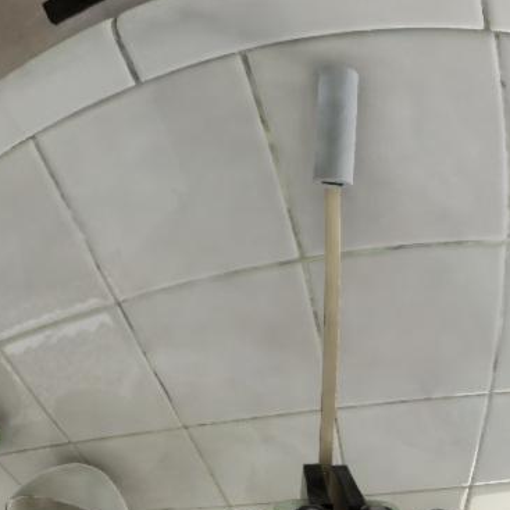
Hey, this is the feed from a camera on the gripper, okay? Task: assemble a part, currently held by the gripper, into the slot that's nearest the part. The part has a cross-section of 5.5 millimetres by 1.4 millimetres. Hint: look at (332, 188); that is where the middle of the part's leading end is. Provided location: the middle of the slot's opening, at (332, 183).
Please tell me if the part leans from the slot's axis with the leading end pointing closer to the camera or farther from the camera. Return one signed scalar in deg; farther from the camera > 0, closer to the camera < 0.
2

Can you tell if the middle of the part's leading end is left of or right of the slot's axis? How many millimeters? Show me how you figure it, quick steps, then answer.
Leading end at (332, 188), slot at (332, 183)
Gap along the axis ≈ 3.1 mm
Pushed straight in, it lands at (332, 181)
Its miss has a component of 0.1 px right
Scale that way ≈ 2.71 px/mm
Offset = 0.1 / 2.71 = 0.0 mm
Answer: 0.0 mm

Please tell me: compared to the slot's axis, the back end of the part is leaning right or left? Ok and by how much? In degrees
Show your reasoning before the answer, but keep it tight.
Leading end at (332, 188)
50 mm back along its center line: (331, 318)
If it were straight, that would be at (321, 317)
The difference has a component of 10.3 px right
At about 2.7 px/mm, that's 10.3 / 2.7 = 3.8 mm
Its back end leans asin(3.8 / 50) = 4° that way, so its leading end points left
Answer: 4 degrees right
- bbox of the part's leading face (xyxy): [324, 187, 339, 189]
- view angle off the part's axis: 73 degrees
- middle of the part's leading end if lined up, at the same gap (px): (331, 191)
